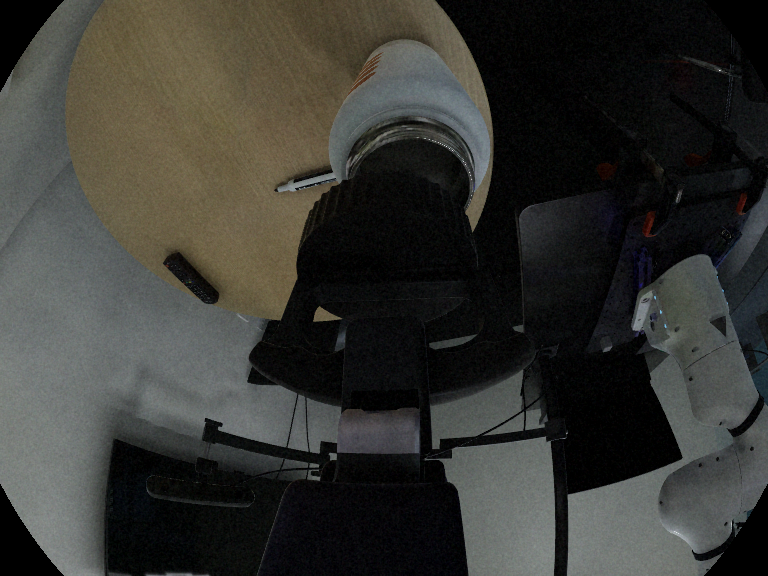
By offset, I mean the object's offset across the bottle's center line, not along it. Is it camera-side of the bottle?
No.
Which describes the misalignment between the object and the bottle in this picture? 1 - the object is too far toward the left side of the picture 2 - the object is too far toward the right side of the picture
1
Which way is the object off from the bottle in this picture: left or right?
left
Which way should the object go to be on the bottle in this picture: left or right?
right
